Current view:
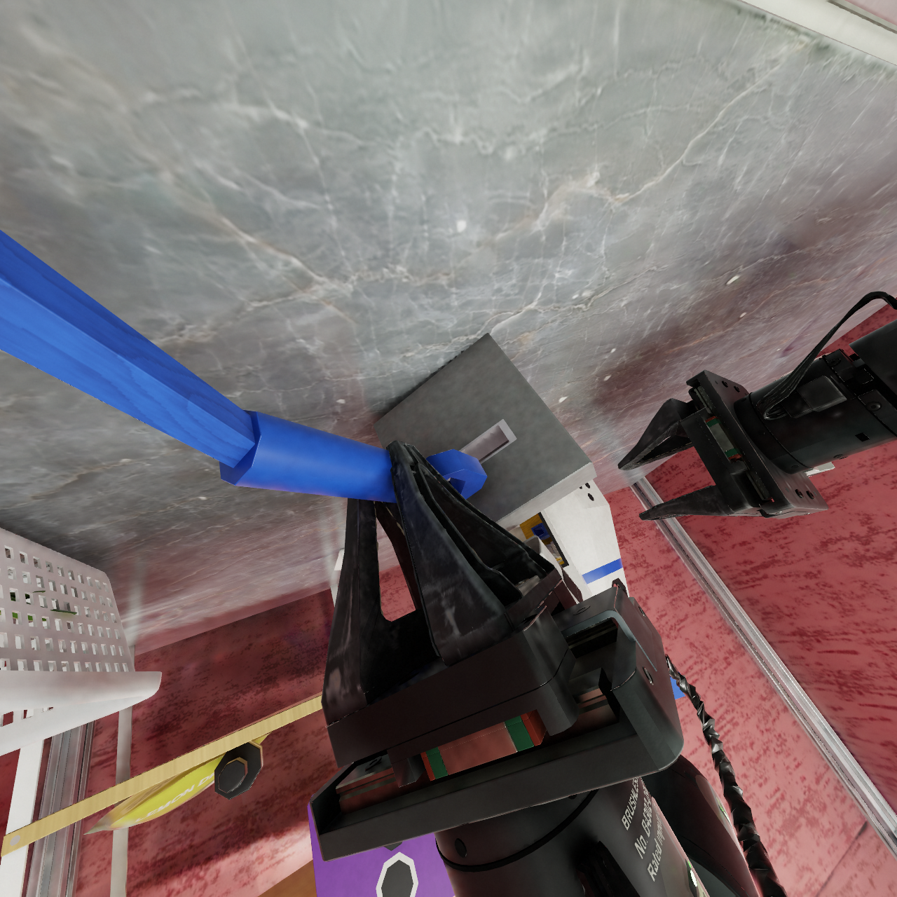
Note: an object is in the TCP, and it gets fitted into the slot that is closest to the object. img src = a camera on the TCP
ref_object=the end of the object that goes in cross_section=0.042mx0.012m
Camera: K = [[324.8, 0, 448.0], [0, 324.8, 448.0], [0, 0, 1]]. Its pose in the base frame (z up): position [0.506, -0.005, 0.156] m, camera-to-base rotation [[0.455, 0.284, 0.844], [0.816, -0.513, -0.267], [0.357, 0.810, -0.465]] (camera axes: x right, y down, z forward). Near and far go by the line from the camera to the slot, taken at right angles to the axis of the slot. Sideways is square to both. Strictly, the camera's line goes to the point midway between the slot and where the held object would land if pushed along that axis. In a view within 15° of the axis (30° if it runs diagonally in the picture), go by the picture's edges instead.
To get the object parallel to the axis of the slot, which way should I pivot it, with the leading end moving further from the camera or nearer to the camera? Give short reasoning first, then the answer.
Leading end at [460, 491]
50 mm back along its center line: [403, 479]
If it were straight, that would be at [412, 471]
The difference has a component of 4.1 px further from the camera
At about 1.85 px/mm, that's 4.1 / 1.85 = 2.2 mm
Its back end leans asin(2.2 / 50) = 3° that way, so its leading end points nearer to the camera
So: Further
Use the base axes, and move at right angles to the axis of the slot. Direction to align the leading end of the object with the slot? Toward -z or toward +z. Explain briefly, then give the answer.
Move toward the bottom of the picture ≈ -22.2 mm, along [0.00, -0.83, 0.56]
Move further from the camera ≈ 6.8 mm, along [0.00, -0.56, -0.83]
z: -22.2 × 0.56 + 6.8 × -0.83 = -18.1 mm
So: -z
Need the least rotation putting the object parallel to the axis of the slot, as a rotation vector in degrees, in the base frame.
[0, -1, -6]
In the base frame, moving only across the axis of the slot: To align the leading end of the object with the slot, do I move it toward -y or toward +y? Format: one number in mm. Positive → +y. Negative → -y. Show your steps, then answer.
Move toward the bottom of the picture ≈ -22.2 mm, along [0.00, -0.83, 0.56]
Move further from the camera ≈ 6.8 mm, along [0.00, -0.56, -0.83]
y: -22.2 × -0.83 + 6.8 × -0.56 = 14.6 mm
So: 14.6
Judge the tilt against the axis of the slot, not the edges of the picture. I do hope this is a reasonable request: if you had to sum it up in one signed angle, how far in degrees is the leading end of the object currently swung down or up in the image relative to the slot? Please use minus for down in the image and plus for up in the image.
+6°
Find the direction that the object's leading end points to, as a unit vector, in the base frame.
[0.99, 0.11, -0.02]
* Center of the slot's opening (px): [473, 454]
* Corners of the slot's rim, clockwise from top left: [440, 465], [498, 424], [509, 441], [449, 483]
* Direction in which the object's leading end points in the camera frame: [0.53, 0.21, 0.82]
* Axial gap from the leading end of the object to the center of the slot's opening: 5.5 mm
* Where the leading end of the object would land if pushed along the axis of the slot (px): [464, 492]
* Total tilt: 6 deg
